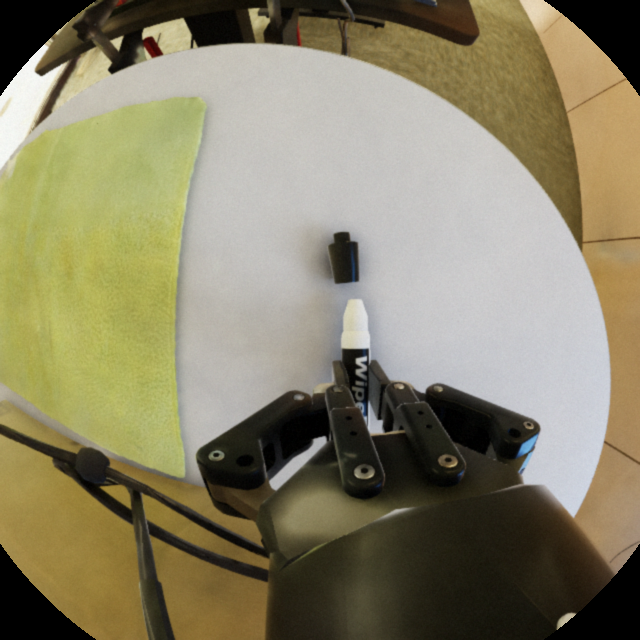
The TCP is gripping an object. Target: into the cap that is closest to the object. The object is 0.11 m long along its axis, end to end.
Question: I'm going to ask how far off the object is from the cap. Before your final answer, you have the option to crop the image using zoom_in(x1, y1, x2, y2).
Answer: zoom_in(310, 250, 430, 370)
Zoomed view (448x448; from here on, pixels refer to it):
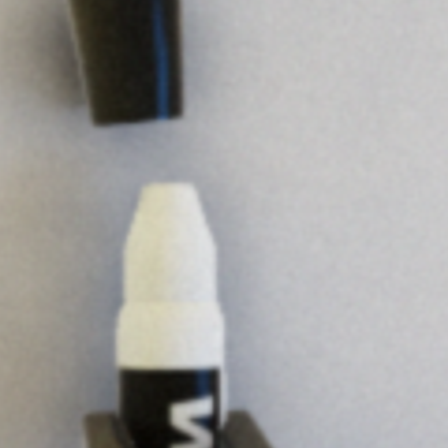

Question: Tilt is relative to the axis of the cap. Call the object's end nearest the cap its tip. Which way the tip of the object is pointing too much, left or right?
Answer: It points too much to the right.

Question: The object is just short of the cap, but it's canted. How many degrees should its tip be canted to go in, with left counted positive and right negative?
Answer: +5°

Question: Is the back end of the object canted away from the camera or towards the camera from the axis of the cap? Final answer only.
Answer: Towards

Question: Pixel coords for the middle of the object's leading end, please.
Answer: (168, 186)

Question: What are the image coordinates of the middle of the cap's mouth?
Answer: (137, 119)

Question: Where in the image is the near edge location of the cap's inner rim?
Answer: (137, 120)

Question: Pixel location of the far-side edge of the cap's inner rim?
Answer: (138, 119)

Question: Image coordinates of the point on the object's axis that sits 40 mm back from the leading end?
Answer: (170, 435)

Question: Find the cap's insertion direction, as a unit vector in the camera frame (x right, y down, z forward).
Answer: [-0.11, -0.98, -0.14]

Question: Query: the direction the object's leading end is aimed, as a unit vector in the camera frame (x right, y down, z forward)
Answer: [-0.01, -1.00, 0.02]

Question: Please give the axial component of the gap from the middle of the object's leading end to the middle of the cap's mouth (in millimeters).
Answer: 11 mm

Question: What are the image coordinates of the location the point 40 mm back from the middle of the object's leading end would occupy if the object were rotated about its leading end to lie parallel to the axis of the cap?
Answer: (189, 424)

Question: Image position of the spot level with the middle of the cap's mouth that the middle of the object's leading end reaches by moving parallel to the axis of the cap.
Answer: (162, 117)

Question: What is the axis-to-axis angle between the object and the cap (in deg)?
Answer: 11 degrees
